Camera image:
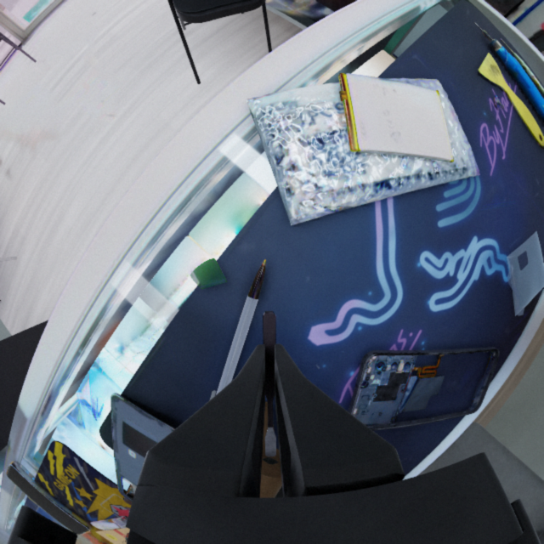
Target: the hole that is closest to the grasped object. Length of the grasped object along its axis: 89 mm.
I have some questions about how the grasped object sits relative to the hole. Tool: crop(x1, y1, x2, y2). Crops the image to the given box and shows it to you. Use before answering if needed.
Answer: crop(210, 400, 310, 500)
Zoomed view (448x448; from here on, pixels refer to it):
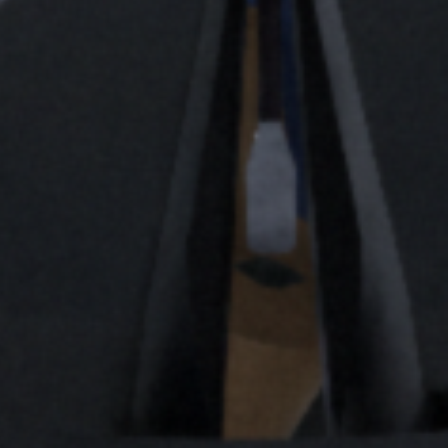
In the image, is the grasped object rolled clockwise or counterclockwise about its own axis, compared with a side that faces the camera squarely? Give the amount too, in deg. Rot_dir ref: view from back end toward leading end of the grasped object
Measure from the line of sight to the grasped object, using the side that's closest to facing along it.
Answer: Unclear from this view: probably between 14 degrees clockwise and 14 degrees counterclockwise. I'd look again from closer, or from another side.
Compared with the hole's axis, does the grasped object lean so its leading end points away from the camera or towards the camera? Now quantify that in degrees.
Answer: Away, 10 degrees
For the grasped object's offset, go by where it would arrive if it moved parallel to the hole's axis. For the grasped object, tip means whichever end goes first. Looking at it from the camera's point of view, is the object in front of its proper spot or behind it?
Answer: behind
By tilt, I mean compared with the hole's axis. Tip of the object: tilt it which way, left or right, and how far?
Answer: 16° to the left
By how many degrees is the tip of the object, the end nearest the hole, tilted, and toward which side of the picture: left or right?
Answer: 16° to the right
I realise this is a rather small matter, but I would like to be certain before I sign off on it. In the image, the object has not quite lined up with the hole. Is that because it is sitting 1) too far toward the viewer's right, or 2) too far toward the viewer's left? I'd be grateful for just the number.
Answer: 2
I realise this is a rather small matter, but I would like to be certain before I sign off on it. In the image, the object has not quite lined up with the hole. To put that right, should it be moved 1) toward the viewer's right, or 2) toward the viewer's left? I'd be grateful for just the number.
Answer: 1
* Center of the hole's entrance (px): [269, 272]
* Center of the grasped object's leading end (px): [271, 252]
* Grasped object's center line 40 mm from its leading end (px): [269, 22]
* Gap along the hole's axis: 2 mm
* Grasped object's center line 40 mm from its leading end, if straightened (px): [382, 19]
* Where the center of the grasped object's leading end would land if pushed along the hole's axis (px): [267, 261]
